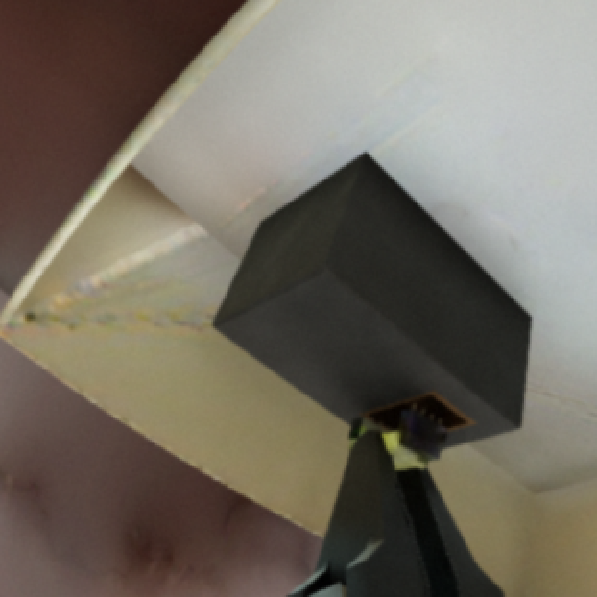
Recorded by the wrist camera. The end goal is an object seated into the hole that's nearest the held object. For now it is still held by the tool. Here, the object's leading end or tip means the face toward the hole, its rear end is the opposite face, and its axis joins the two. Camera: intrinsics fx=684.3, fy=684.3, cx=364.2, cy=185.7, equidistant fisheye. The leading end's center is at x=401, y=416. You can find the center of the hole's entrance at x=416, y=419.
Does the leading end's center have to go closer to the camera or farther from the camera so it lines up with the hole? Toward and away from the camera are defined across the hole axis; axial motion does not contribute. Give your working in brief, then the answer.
Leading end at x=401, y=416, hole at x=416, y=419
Gap along the axis ≈ 1.4 mm
Pushed straight in, it lands at x=402, y=410
Its miss has a component of 5.5 px closer to the camera
Scale that way ≈ 2.41 px/mm
Offset = 5.5 / 2.41 = 2.3 mm
Answer: Farther
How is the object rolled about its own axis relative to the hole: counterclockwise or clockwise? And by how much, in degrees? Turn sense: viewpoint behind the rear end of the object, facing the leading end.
3° clockwise
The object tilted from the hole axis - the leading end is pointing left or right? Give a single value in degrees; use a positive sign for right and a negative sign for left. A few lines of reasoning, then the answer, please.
Leading end at x=401, y=416
10 mm back along its center line: x=391, y=462
If it were straight, that would be at x=391, y=459
The difference has a component of 0.8 px right
At about 5.2 px/mm, that's 0.8 / 5.2 = 0.2 mm
Its rear end leans asin(0.2 / 10) = 1° that way, so its leading end points left
Answer: -1
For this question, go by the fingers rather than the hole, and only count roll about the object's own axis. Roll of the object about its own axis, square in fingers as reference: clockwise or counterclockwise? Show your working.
Across its leading end, its midline runs from x=387, y=408 to x=414, y=424
Square in the fingers, that would run from x=386, y=408 to x=416, y=424
So it's rolled about 5° clockwise
Answer: Clockwise
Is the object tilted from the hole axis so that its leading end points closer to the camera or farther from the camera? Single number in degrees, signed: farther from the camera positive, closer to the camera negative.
-8
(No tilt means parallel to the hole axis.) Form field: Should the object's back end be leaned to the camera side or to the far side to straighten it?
The back end should be leaned 8° to the camera side.
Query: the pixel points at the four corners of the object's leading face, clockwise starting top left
x=362, y=412, x=415, y=403, x=442, y=420, x=389, y=428
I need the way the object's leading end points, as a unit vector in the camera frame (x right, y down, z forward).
[0.21, -0.74, 0.64]
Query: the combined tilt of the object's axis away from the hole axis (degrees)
8
